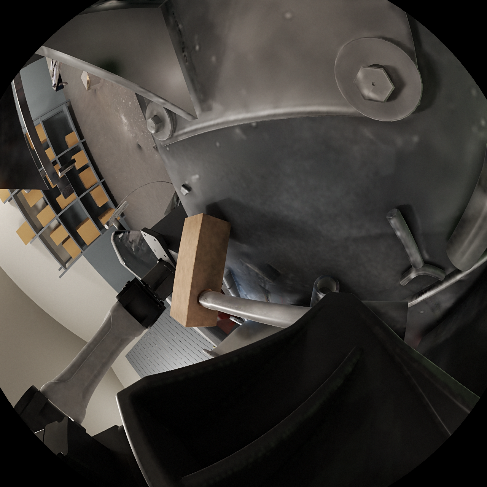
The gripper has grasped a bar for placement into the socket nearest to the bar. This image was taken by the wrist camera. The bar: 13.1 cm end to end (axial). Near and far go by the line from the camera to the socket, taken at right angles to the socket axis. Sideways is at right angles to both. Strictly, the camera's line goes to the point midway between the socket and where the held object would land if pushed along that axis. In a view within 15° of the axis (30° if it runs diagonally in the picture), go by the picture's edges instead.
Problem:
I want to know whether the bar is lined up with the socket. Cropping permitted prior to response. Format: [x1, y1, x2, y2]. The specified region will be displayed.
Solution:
[150, 250, 250, 350]
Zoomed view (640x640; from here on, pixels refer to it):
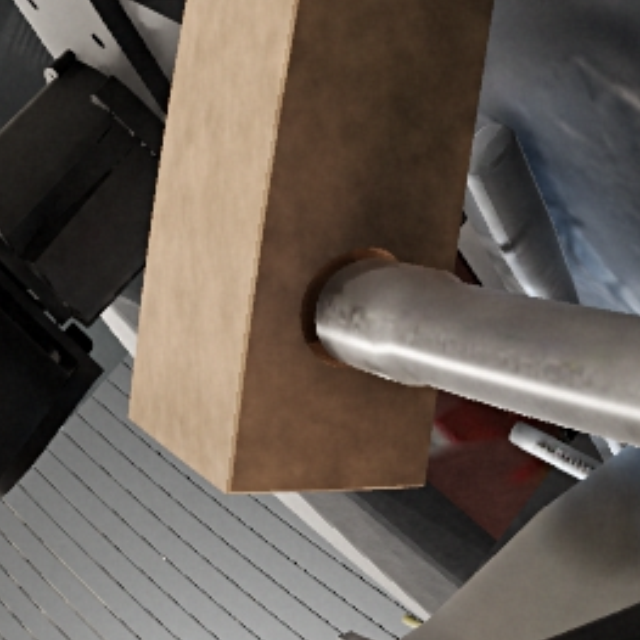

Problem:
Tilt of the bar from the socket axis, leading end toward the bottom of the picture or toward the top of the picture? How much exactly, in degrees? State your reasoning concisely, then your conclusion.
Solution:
Leading end at (365, 310)
30 mm back along its center line: (514, 346)
If it were straight, that would be at (518, 368)
The difference has a component of 18.9 px toward the top of the picture
At about 9.55 px/mm, that's 18.9 / 9.55 = 2.0 mm
Its rear end leans asin(2.0 / 30) = 4° that way, so its leading end points toward the bottom of the picture
So: 4° down

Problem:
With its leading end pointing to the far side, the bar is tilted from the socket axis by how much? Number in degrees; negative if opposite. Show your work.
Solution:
If it were straight, the bar would be seen about 34° from end-on
It's seen about 32° from end-on
Its rear end leans 34 - 32 = 2° to the near side, so its leading end points to the far side
So: 2

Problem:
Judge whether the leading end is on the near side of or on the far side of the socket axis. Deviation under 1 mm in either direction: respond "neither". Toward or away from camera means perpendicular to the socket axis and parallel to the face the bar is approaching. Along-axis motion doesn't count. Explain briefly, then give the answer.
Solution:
Leading end at (365, 310), socket at (356, 306)
Gap along the axis ≈ 2.1 mm
Pushed straight in, it lands at (355, 306)
Its miss has a component of 0.1 px to the near side
Scale that way ≈ 6.74 px/mm
Offset = 0.1 / 6.74 = 0.0 mm
So: neither
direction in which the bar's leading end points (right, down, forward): [-0.66, 0.10, 0.74]
